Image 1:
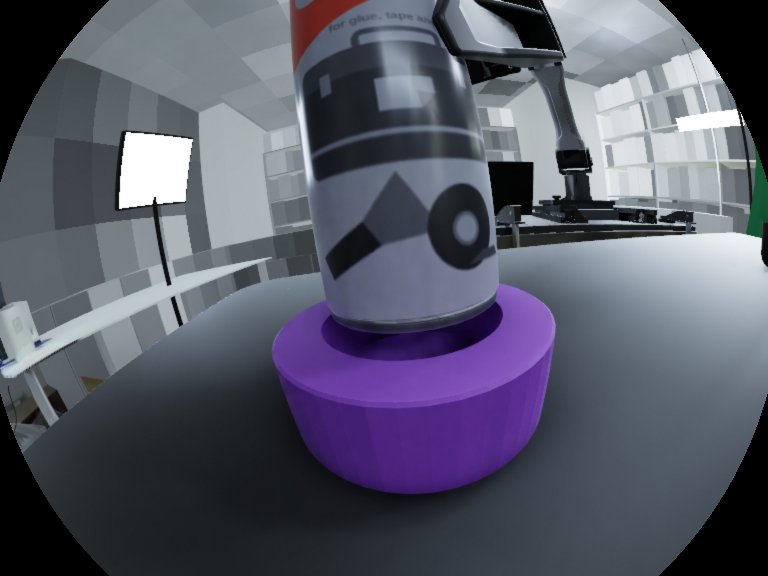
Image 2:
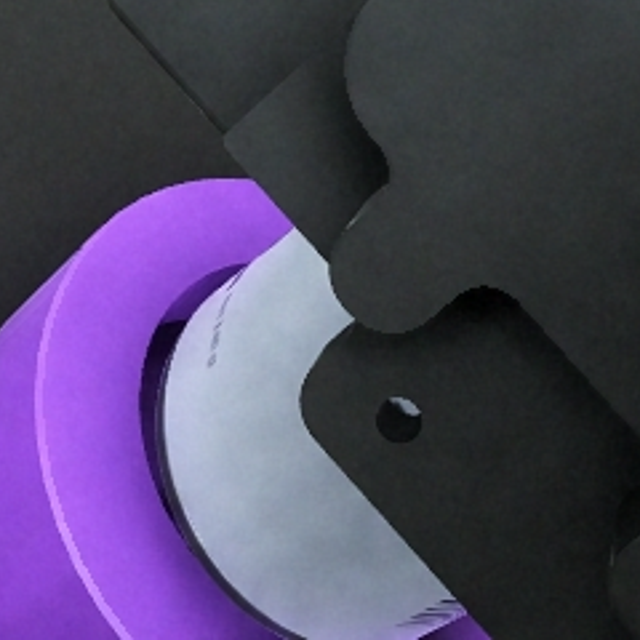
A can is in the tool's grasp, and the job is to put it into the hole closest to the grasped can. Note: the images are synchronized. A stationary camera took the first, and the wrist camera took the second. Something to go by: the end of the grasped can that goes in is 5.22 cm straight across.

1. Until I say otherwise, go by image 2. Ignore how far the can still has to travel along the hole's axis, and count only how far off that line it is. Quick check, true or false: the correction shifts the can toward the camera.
False

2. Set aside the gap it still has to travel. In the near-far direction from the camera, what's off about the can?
It's too near the camera.

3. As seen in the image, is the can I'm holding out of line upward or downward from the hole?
downward

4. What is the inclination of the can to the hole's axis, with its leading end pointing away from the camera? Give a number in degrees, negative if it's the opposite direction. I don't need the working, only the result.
-1

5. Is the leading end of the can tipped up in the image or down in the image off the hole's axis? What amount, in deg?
Up, 1°
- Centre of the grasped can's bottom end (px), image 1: (413,298)
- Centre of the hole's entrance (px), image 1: (411,313)
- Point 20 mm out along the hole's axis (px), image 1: (403,246)
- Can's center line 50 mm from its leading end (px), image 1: (390,135)
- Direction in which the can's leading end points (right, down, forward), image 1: [0.15, 0.96, 0.25]
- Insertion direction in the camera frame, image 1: [0.13, 0.96, 0.26]
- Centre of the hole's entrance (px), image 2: (309,436)
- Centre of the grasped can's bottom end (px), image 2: (316,457)
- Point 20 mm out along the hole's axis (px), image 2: (394,375)
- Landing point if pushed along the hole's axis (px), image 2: (304,466)
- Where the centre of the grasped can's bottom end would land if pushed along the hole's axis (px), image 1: (414,307)
